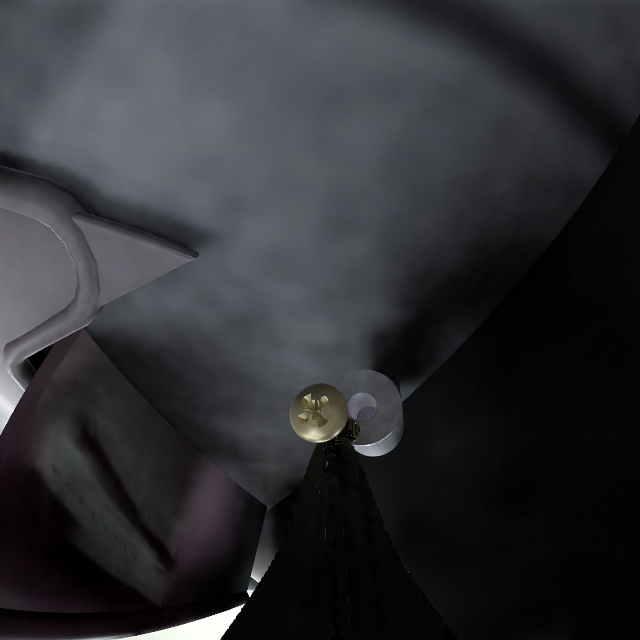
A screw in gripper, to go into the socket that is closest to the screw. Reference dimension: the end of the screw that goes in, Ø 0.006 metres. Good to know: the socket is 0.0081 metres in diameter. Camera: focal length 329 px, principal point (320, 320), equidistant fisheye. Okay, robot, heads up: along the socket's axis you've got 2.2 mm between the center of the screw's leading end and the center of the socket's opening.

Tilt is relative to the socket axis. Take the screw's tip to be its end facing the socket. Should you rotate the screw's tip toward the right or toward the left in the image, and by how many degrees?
Toward the left, 5°

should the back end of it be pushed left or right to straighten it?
right

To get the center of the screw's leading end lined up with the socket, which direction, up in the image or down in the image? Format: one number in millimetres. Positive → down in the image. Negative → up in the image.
-7.2

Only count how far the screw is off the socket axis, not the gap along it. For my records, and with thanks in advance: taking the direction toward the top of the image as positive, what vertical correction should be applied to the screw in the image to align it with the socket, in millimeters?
+7.2 mm

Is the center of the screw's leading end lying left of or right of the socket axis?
Left

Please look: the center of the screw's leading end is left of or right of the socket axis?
Left

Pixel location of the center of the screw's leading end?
(349, 431)

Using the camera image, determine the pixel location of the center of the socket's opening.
(361, 406)

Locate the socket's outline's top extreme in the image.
(361, 392)

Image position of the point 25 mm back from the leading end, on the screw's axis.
(318, 412)

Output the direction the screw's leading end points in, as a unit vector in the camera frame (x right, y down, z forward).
[0.33, 0.45, 0.83]

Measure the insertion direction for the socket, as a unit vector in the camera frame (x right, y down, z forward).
[0.25, 0.47, 0.85]

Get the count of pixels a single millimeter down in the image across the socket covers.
3.5

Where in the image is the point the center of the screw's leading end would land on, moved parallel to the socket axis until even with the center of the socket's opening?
(350, 432)

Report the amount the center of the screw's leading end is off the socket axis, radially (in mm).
8.0 mm
